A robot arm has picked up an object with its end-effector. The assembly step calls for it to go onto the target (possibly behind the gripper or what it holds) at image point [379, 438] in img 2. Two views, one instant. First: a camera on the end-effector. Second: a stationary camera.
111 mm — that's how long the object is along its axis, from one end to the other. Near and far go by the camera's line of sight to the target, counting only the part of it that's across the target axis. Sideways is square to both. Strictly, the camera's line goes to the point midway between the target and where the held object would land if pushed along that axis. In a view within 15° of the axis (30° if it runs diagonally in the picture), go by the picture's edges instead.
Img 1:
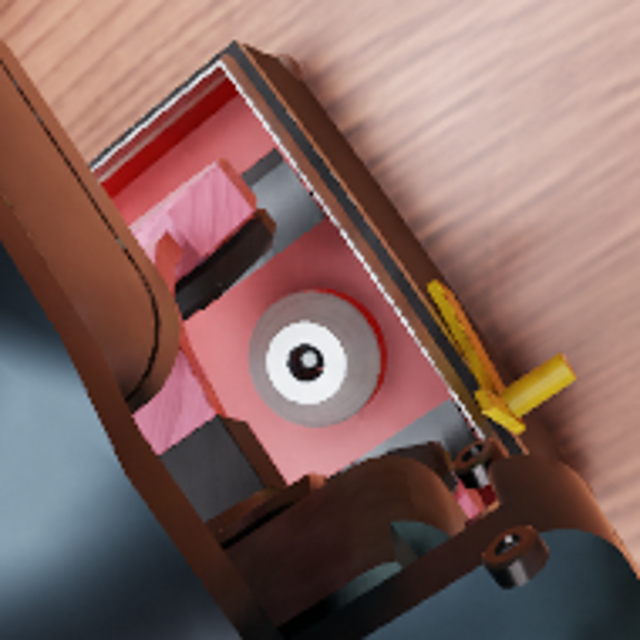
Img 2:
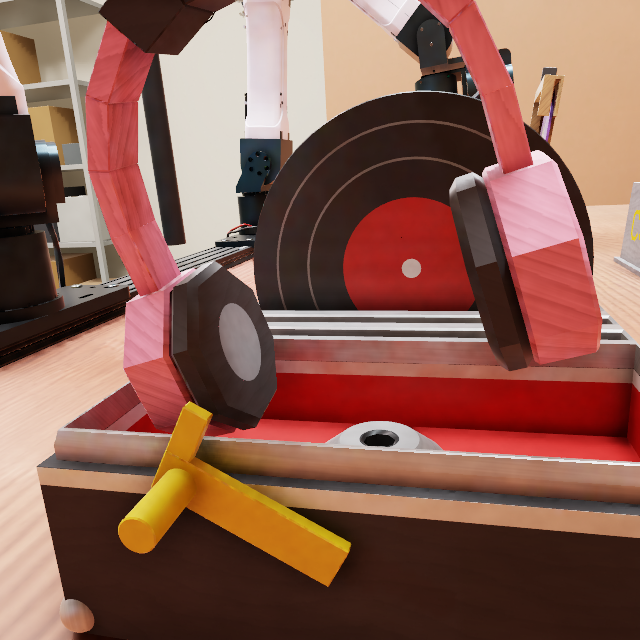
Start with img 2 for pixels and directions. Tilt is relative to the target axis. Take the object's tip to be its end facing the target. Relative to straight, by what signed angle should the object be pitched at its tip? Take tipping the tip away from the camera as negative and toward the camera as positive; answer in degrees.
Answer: +5°
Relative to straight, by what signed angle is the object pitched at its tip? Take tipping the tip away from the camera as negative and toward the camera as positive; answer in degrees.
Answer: -5°
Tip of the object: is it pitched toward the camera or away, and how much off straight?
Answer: Away, 5°
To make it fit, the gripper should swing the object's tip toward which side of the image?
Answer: Left
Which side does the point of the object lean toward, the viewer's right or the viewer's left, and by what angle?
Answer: The viewer's right, 17°
